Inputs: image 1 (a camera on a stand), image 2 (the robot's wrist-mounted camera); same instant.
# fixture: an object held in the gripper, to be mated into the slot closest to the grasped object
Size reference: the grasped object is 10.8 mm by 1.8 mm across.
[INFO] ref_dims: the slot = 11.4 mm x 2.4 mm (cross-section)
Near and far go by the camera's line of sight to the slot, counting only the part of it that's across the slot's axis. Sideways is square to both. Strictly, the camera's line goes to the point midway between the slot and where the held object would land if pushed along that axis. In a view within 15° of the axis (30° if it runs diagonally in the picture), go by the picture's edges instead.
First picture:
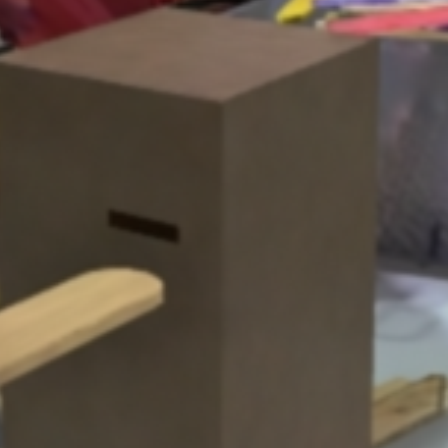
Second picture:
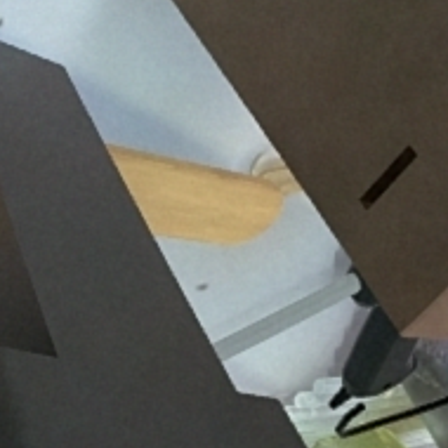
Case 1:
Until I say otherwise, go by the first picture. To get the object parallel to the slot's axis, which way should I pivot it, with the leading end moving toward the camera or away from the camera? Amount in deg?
Toward, 1°
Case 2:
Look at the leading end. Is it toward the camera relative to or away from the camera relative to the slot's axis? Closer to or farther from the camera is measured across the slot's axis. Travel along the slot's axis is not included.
Toward
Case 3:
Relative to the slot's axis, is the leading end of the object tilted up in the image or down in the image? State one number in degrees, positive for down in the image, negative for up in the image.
2
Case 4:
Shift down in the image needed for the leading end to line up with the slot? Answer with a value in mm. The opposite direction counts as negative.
-5.8
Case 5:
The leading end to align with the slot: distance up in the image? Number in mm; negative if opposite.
5.8
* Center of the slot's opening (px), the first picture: [143, 226]
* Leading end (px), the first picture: [143, 278]
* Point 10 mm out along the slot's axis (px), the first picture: [98, 247]
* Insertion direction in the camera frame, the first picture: [0.63, -0.12, 0.77]
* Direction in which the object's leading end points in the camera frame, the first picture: [0.63, -0.09, 0.77]
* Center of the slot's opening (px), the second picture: [387, 178]
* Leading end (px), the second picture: [272, 217]
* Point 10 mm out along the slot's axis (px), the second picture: [347, 165]
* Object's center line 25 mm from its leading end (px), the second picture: [135, 193]
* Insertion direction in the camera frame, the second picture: [0.71, 0.19, 0.68]
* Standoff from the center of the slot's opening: 15.8 mm
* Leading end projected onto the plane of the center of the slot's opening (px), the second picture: [341, 231]
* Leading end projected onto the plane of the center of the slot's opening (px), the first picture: [213, 241]
